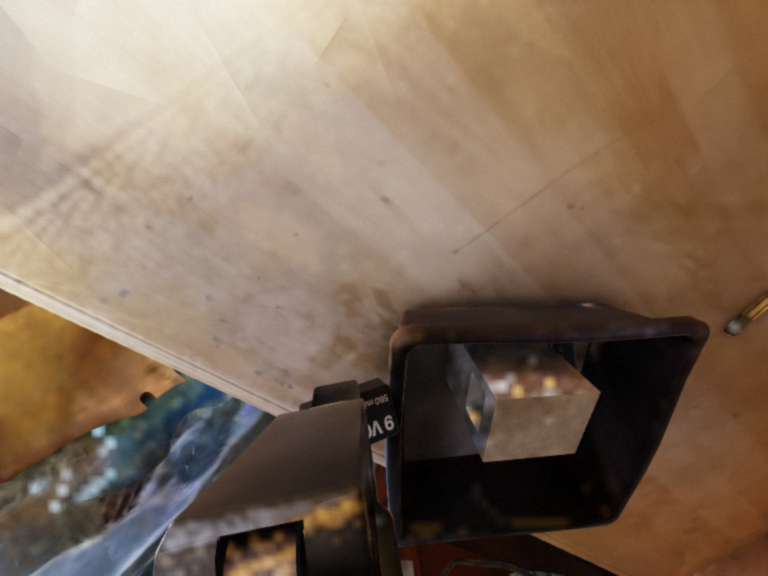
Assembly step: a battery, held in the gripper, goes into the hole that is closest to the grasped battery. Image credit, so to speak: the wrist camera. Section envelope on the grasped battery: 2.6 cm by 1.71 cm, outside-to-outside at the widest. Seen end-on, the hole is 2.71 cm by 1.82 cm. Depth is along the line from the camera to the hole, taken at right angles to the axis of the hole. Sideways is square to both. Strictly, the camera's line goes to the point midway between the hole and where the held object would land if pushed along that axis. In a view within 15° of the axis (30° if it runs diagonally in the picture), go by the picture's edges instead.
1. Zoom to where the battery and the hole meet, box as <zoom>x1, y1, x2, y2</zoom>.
<zoom>350, 280, 540, 470</zoom>
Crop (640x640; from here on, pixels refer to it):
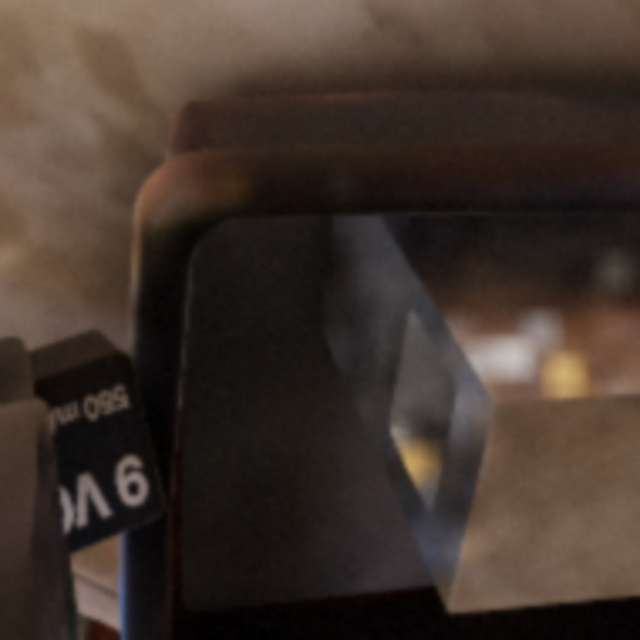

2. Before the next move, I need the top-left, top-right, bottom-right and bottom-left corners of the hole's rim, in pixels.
[410, 304], [458, 386], [430, 518], [388, 428]

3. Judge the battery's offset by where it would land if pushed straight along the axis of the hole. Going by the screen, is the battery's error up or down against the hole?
The error is up on the screen.

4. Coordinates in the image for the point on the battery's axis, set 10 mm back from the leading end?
[74, 438]

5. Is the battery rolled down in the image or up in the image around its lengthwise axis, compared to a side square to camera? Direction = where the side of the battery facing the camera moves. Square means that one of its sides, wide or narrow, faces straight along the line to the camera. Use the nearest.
down

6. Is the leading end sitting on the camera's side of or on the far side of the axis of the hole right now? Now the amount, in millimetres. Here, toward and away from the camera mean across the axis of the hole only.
far side, 1.8 mm

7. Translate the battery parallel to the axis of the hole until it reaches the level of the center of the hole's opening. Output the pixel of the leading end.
[413, 395]

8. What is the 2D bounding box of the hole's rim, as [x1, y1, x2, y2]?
[388, 304, 458, 518]

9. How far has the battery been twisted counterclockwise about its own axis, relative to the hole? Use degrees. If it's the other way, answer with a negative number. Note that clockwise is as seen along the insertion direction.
24

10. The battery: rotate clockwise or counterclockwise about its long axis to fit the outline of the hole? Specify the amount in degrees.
clockwise, 24°

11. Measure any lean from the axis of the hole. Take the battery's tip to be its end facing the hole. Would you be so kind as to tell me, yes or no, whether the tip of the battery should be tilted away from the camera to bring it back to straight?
No

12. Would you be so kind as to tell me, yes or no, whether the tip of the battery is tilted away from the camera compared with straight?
Yes

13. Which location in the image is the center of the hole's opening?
[420, 409]

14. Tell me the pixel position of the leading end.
[133, 415]

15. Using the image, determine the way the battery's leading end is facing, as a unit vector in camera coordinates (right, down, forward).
[0.93, -0.22, 0.31]

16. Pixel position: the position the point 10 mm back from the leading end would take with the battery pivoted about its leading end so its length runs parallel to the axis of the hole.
[70, 420]

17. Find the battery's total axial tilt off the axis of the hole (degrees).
16°
